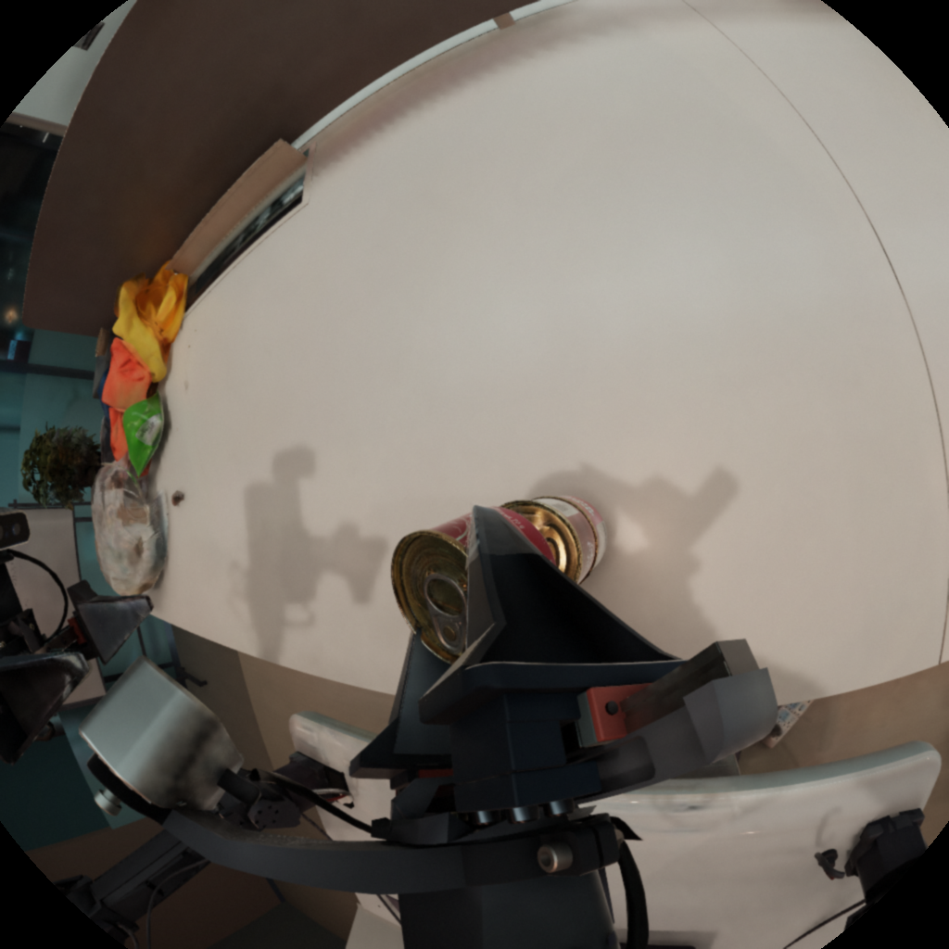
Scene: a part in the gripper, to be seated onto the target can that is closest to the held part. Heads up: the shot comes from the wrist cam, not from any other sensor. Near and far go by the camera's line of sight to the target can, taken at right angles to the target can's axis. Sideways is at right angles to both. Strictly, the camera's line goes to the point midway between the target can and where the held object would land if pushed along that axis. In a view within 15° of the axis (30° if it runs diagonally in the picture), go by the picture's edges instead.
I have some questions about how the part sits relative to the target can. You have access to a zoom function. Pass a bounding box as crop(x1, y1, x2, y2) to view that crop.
crop(380, 440, 610, 670)
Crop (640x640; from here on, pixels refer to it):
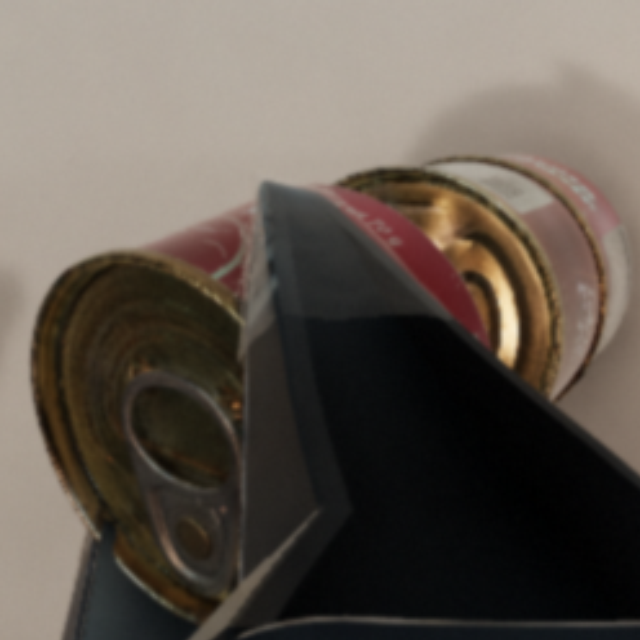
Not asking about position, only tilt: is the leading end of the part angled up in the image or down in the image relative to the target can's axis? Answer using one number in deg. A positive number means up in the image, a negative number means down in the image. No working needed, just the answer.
4
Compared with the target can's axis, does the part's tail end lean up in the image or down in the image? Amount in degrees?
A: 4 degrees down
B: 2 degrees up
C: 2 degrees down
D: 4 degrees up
A
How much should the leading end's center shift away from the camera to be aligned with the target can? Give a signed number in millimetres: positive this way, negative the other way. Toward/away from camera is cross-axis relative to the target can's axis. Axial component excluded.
0.0
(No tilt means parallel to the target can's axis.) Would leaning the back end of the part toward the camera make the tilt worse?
No
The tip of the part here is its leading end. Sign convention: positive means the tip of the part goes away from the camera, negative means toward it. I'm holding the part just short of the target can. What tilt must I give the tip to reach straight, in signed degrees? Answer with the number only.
17
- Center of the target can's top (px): (401, 329)
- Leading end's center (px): (352, 350)
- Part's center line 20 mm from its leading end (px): (265, 403)
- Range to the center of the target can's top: 18.8 cm
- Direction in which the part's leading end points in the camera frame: [0.65, -0.20, 0.73]
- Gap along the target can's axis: 19.6 mm
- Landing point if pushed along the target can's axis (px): (399, 327)
